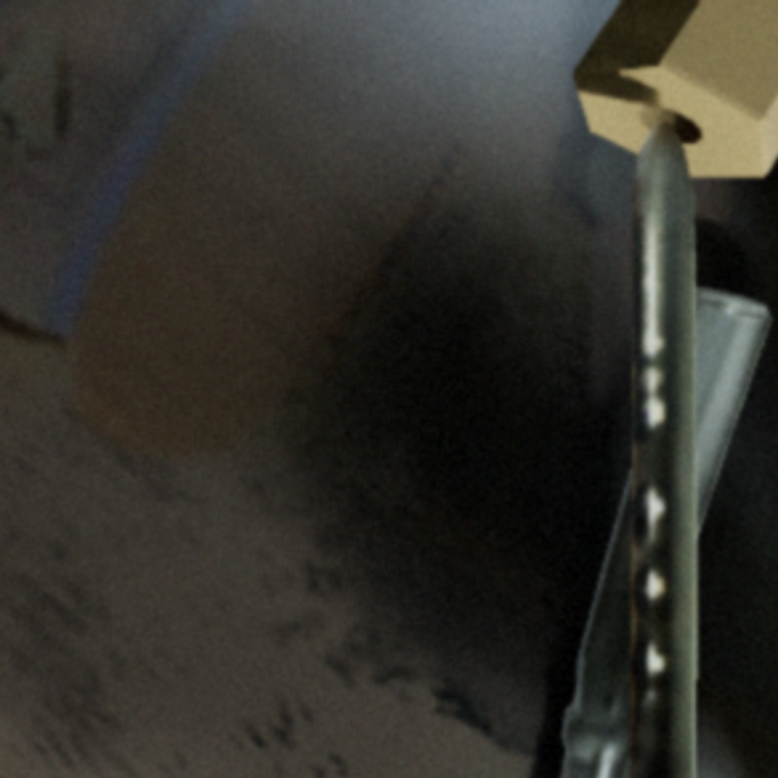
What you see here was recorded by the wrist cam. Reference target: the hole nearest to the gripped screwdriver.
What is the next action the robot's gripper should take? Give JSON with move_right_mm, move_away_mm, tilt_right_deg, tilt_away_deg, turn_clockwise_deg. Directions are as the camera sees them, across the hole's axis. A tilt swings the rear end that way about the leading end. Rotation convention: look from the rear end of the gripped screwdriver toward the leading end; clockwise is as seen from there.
{"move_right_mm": 0.5, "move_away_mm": 3.9, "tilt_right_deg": -20, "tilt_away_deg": 12, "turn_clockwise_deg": 0}
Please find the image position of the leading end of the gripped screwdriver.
(662, 125)
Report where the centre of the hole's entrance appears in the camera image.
(670, 125)
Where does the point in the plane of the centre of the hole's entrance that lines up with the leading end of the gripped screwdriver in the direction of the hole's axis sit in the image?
(677, 102)
